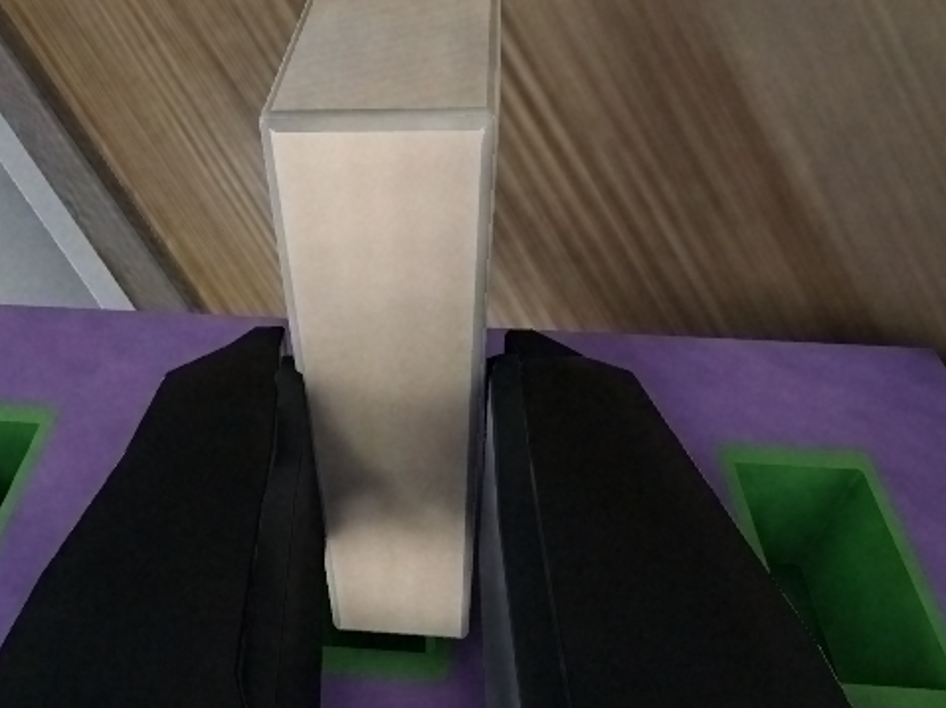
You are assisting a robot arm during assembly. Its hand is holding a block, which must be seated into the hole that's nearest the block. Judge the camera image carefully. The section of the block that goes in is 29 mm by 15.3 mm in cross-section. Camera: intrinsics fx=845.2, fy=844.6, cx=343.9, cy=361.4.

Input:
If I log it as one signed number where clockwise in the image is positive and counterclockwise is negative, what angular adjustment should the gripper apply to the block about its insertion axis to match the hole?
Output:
-2°
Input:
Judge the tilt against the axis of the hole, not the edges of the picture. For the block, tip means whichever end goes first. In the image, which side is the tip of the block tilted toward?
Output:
Right
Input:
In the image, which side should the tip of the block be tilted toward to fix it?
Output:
Left
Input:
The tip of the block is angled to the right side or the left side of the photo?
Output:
It is angled to the right side.
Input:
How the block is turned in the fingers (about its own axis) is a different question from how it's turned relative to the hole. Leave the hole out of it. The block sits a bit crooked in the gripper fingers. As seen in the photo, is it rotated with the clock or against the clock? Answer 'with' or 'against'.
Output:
with
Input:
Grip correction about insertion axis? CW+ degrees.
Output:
-5°
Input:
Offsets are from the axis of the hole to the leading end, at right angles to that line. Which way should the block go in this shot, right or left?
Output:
It should go left.
